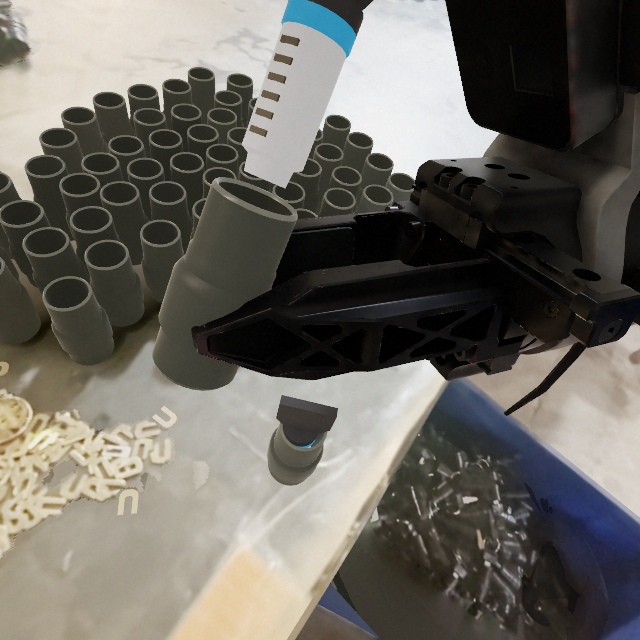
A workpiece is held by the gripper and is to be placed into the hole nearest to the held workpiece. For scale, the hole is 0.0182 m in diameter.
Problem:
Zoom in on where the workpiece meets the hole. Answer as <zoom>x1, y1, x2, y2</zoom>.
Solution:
<zoom>100, 0, 400, 300</zoom>
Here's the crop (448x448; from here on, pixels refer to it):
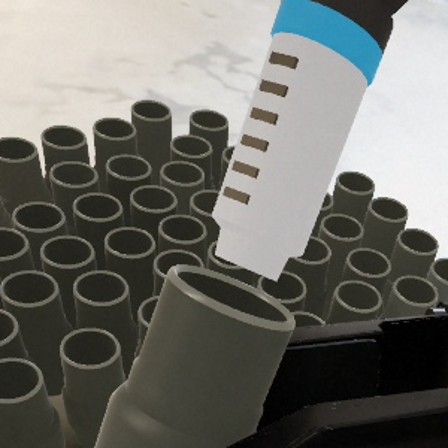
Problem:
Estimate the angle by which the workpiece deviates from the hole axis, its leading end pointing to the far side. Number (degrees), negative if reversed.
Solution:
-9
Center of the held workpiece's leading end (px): x=245, y=268
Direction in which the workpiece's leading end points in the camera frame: [-0.38, 0.89, 0.25]
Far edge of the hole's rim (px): x=239, y=282
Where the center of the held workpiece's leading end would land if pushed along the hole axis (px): x=236, y=294
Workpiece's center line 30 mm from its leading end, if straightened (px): x=324, y=56
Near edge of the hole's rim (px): x=230, y=306
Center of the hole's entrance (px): x=235, y=293
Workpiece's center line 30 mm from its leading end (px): x=320, y=62
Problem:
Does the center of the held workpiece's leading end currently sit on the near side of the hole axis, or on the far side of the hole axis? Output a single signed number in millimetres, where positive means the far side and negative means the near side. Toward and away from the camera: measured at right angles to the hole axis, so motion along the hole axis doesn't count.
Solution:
0.0
